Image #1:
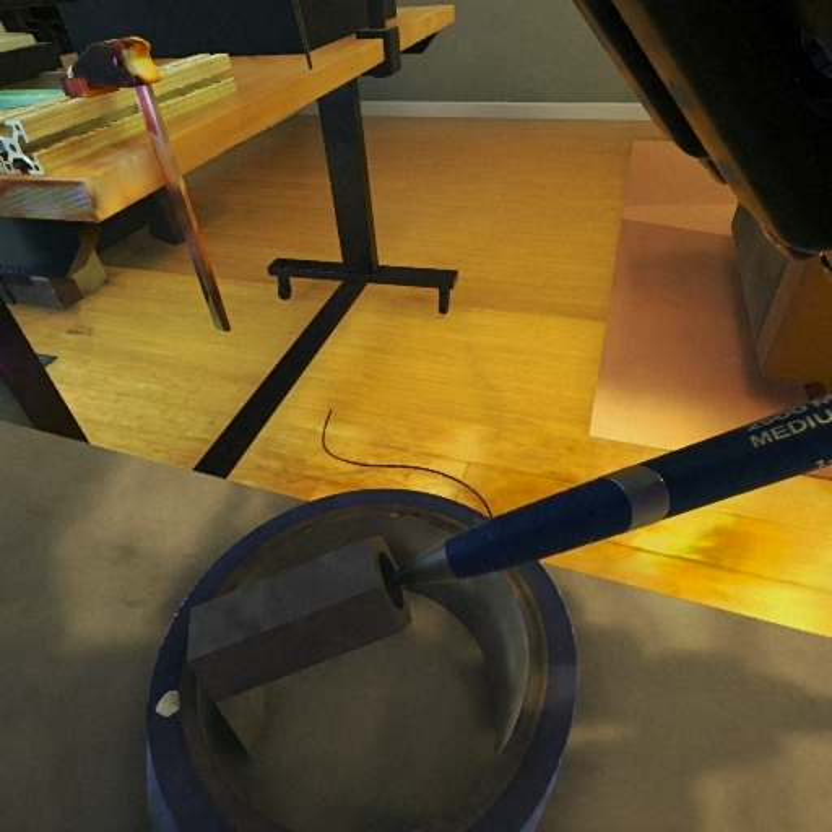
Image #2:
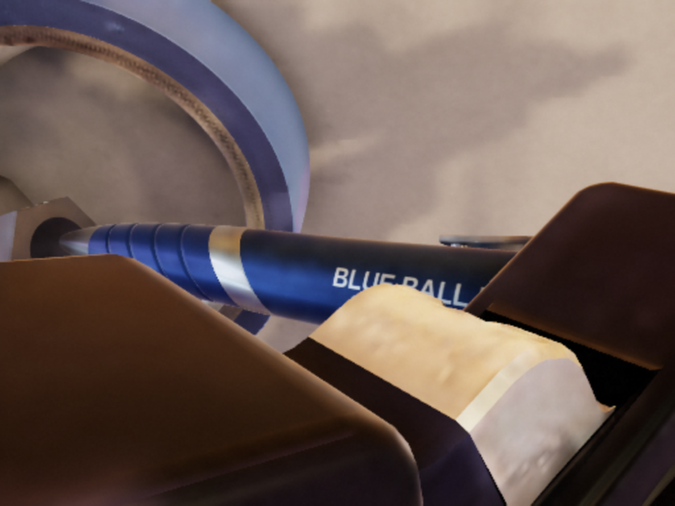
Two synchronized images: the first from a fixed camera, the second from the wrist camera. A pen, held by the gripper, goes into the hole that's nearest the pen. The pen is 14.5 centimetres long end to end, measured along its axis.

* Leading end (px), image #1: (397, 578)
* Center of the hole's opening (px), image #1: (391, 580)
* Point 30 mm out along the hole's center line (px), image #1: (525, 528)
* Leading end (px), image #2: (65, 241)
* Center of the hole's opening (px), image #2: (61, 252)
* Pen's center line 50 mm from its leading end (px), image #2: (254, 270)
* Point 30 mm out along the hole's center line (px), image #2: (165, 224)
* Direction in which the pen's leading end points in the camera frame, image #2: [-0.78, -0.10, 0.62]
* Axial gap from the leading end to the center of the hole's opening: 0.8 mm
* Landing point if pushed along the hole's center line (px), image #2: (63, 242)
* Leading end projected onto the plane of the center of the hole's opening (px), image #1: (393, 580)
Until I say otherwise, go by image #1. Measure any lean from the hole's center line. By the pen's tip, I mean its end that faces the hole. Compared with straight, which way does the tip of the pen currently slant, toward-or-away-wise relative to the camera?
Away from the camera
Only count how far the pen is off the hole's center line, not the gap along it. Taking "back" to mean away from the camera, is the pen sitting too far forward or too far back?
too far back
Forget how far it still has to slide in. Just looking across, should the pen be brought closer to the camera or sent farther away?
closer
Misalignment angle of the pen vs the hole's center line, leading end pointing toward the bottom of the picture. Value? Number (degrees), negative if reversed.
-2
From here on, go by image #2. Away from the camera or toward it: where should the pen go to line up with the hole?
Toward it
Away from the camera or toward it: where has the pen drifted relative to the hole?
Away from it
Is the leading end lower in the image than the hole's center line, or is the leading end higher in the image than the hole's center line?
Higher
